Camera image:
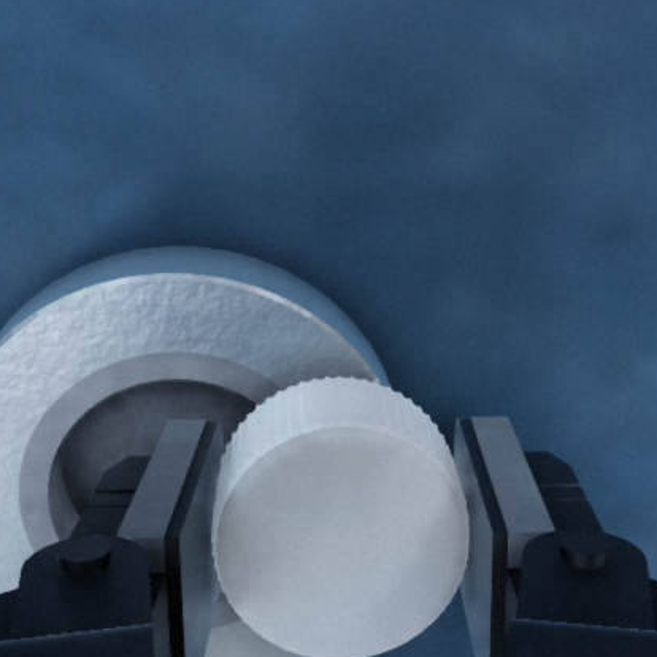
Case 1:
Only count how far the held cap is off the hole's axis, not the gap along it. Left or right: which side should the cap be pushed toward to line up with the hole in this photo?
left
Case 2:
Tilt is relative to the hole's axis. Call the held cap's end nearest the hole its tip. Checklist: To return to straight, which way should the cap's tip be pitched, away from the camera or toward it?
The tip should be pitched 5.6° toward the camera.
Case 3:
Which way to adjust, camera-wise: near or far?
Far.
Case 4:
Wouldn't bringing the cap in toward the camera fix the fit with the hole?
No
